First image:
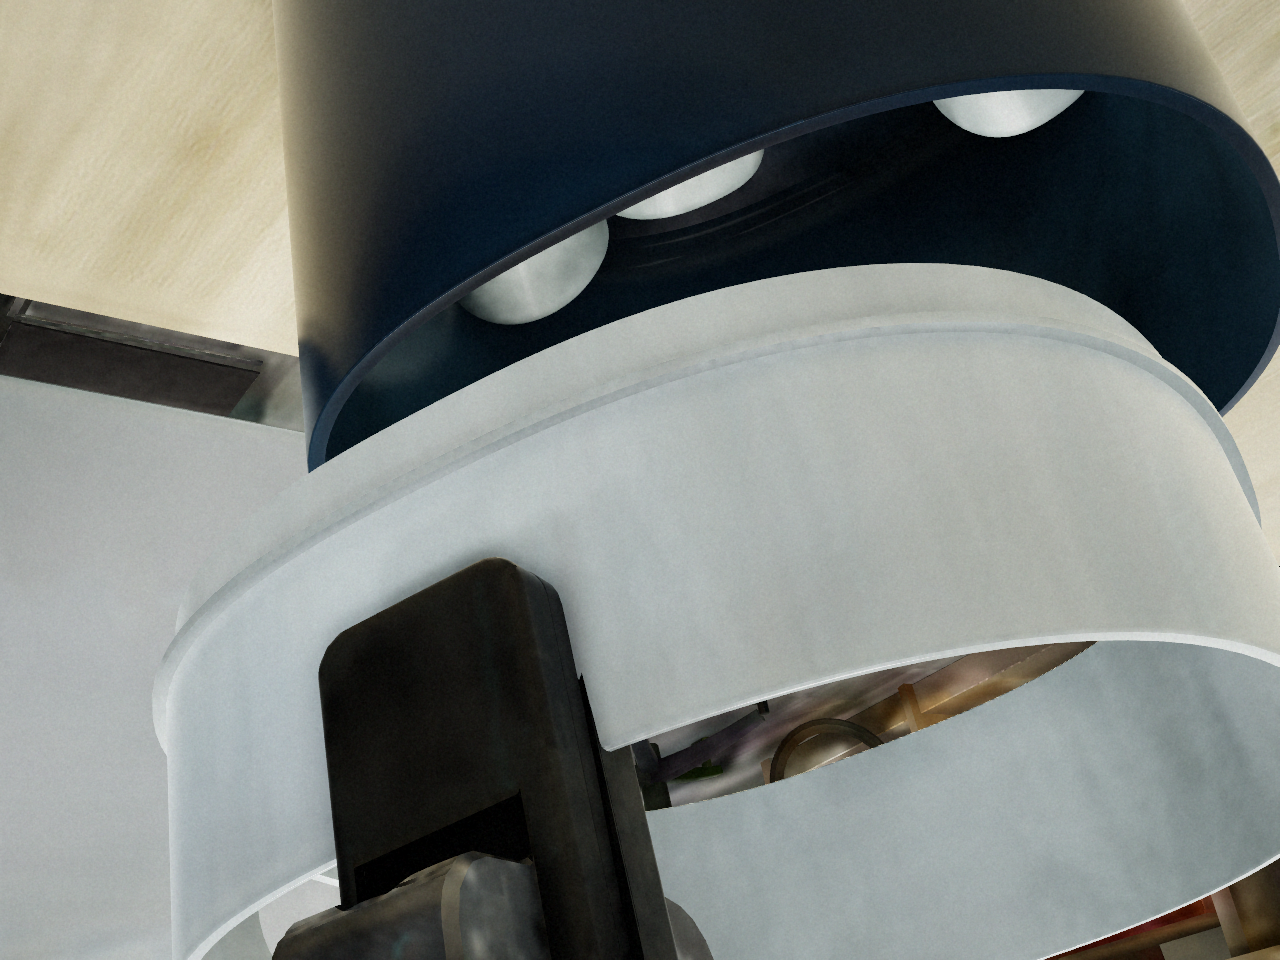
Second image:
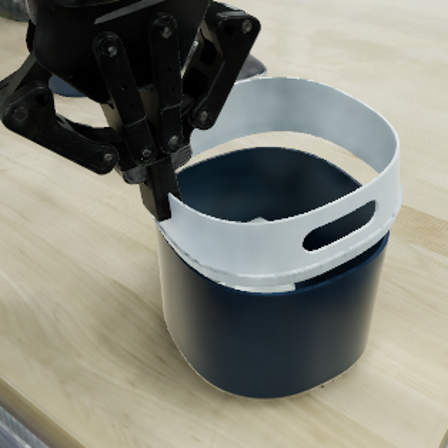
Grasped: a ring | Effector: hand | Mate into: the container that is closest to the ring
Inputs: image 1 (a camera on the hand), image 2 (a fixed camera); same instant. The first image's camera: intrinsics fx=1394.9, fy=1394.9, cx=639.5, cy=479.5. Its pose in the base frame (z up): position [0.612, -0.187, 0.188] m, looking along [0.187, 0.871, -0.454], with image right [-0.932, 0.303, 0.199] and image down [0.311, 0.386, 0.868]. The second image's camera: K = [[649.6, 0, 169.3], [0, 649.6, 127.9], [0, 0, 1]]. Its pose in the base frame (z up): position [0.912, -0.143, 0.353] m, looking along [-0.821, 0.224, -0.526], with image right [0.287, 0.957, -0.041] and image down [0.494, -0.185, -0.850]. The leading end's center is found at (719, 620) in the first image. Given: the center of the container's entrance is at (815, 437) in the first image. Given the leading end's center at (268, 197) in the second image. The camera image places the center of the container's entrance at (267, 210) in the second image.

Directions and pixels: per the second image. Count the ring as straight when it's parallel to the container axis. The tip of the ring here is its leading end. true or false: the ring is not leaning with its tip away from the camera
false
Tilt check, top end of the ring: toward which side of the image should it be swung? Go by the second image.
Right
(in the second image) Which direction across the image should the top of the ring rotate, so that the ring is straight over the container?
Right
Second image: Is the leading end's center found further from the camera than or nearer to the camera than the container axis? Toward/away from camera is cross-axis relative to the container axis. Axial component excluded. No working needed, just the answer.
nearer
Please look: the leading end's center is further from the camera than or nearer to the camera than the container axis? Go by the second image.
nearer
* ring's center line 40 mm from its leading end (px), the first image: (791, 914)
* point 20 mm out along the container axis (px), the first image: (852, 560)
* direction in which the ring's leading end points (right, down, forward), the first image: [-0.18, -0.82, 0.54]
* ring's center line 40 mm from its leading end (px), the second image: (264, 139)
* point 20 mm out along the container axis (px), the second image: (269, 184)
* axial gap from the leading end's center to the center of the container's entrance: 25.9 mm
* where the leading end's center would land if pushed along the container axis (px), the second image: (267, 232)
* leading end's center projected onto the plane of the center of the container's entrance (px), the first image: (678, 454)
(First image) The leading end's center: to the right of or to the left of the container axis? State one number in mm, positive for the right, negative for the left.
-19.7
